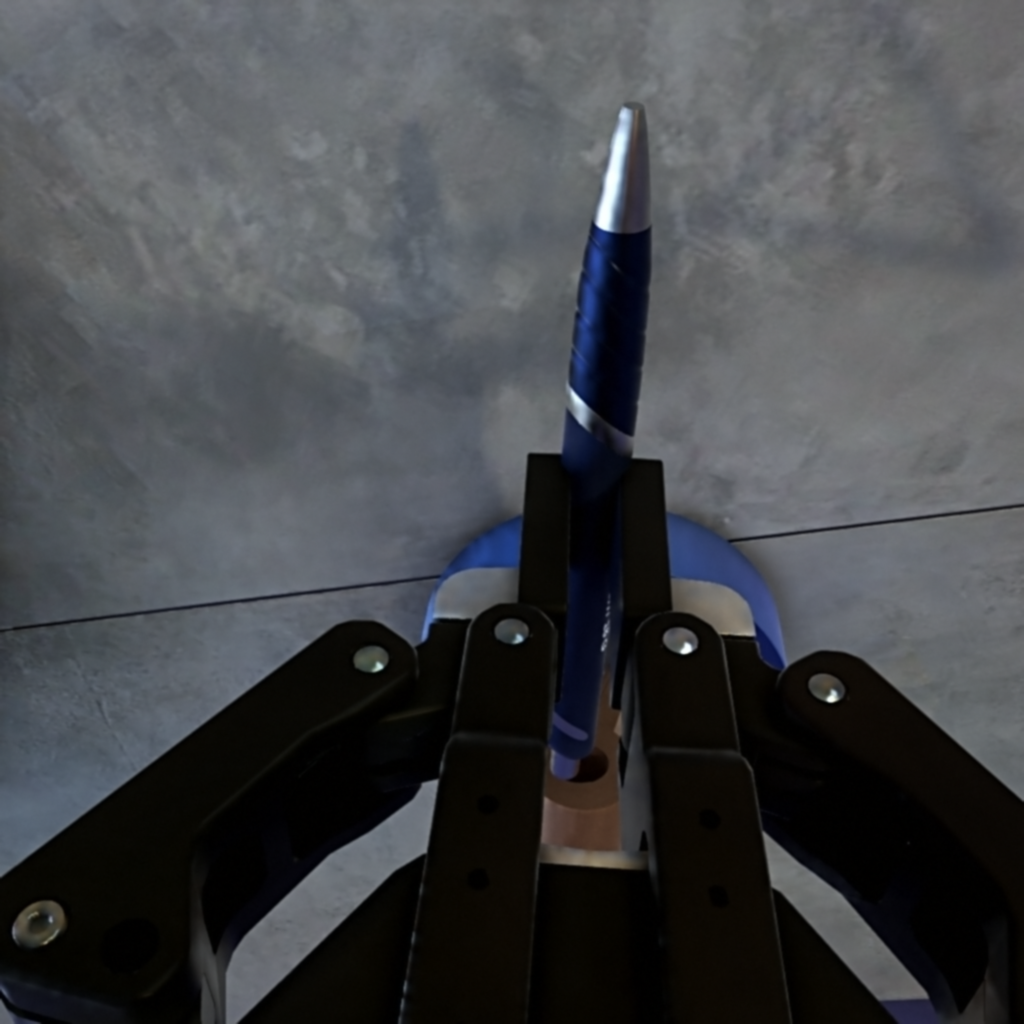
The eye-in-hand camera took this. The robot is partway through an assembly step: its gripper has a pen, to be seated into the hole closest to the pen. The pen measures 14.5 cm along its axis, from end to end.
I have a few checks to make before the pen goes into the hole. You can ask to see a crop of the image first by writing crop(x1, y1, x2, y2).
crop(420, 700, 680, 960)
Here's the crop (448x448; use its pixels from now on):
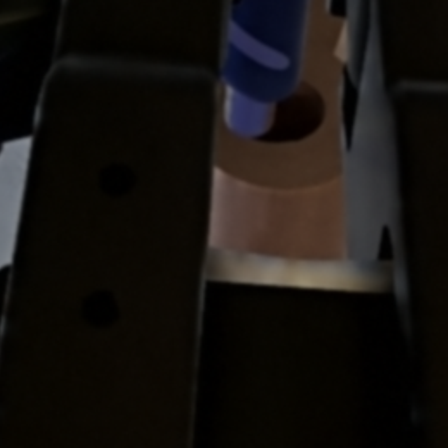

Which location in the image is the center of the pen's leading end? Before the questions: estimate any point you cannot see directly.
(248, 122)

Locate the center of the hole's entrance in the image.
(276, 108)

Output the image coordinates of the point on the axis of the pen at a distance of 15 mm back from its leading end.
(256, 49)

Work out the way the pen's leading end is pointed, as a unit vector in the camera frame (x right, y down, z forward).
[-0.03, 0.74, 0.67]

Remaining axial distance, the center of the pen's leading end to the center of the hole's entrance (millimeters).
8.2 mm

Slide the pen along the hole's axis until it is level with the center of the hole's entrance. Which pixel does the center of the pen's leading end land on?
(242, 163)

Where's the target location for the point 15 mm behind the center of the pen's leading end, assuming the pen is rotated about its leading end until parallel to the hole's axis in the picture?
(260, 42)

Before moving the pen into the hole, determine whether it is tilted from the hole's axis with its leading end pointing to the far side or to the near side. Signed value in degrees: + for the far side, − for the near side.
+5

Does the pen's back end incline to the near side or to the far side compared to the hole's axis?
near side

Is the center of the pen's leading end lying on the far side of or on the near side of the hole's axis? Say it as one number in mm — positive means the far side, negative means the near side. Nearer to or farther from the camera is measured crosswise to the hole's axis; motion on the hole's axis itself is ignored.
-9.8

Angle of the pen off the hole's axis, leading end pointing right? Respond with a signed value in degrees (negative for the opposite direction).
+2

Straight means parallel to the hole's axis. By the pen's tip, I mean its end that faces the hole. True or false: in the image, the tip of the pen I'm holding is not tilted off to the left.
True

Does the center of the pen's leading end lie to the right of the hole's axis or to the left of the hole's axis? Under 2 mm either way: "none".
left

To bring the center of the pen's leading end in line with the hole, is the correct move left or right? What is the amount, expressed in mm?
3.3 mm right
